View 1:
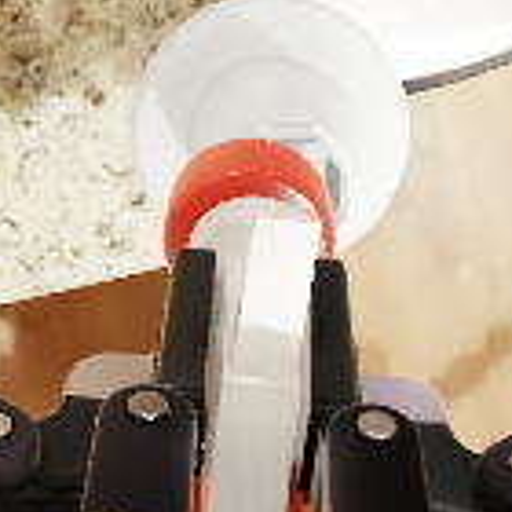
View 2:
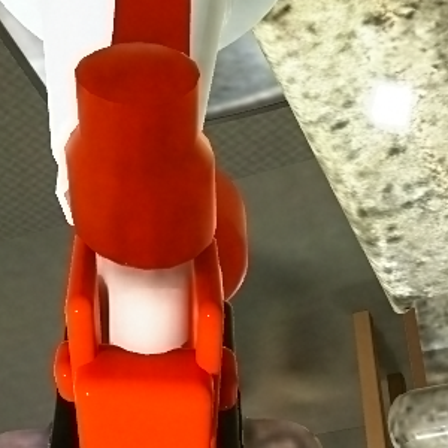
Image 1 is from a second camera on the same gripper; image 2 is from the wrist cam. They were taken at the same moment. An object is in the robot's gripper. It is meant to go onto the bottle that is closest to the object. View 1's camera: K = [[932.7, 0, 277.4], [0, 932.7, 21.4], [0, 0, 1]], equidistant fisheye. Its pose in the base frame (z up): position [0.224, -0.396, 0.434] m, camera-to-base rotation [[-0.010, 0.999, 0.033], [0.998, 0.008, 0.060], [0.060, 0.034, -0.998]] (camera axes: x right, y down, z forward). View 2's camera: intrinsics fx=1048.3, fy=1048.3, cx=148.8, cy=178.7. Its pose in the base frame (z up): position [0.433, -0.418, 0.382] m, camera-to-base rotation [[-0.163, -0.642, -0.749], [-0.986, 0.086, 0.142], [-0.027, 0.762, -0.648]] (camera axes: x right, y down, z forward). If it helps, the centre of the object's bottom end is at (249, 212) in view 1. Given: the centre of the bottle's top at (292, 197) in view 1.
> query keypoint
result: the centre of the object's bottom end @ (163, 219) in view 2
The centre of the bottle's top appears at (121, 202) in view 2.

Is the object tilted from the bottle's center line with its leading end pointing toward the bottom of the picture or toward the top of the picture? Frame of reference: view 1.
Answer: Up

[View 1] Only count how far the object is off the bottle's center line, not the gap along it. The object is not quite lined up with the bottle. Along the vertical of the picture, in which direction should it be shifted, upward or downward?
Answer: Upward

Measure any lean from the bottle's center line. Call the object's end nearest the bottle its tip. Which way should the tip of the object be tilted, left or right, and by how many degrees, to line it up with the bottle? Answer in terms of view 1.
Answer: Left, 1.7 degrees

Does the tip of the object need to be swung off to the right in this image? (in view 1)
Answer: No.
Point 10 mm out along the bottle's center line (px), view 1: (296, 209)
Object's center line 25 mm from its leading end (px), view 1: (249, 275)
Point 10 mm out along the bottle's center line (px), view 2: (119, 240)
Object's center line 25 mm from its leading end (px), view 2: (160, 303)
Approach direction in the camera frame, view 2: [0.03, -0.76, 0.65]
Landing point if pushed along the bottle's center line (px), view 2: (164, 193)
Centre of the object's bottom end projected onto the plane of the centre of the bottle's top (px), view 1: (248, 205)
